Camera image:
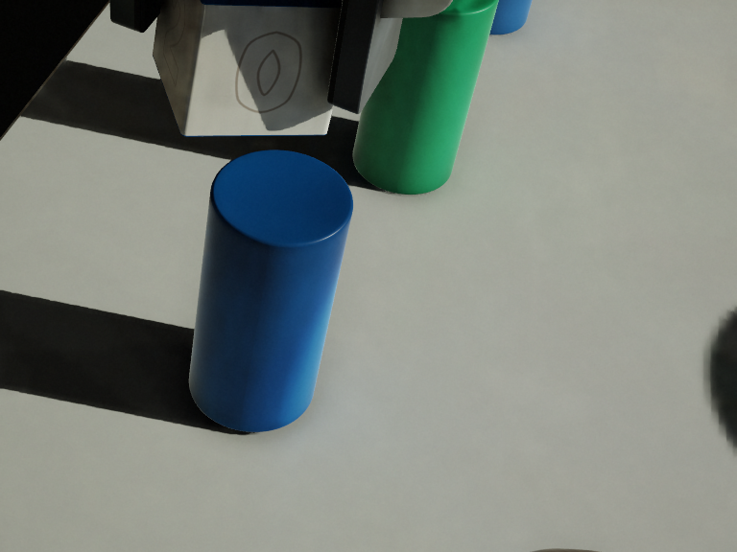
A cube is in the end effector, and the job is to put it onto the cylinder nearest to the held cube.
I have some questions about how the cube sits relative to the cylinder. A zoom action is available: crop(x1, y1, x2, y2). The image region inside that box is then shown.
crop(60, 0, 520, 460)
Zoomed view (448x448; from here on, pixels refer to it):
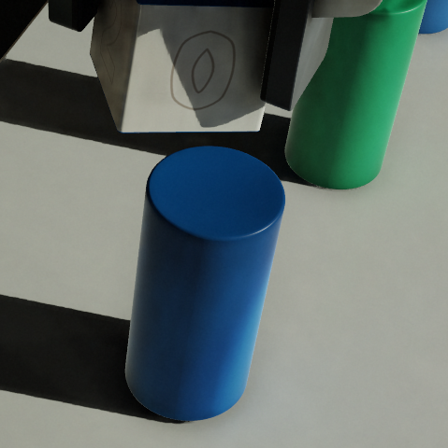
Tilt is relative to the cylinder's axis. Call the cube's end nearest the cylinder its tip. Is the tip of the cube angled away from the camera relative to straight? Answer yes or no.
no
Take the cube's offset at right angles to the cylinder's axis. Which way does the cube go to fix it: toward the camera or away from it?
Toward the camera, 11.9 mm.
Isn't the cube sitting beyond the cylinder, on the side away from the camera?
Yes
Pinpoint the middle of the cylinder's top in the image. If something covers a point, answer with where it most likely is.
[216, 189]
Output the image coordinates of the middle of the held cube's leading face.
[173, 91]
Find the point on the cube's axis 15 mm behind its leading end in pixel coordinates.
[183, 29]
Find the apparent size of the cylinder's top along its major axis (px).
141 px
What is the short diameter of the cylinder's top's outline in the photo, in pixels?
93 px
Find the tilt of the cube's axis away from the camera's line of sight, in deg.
56.8 deg
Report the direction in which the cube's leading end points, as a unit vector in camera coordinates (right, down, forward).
[-0.20, 0.75, 0.63]
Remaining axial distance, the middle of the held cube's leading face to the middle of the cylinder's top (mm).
15.1 mm
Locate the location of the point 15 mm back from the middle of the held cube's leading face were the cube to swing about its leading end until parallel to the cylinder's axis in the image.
[179, 31]
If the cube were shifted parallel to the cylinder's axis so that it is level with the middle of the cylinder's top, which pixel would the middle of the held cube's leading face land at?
[167, 146]
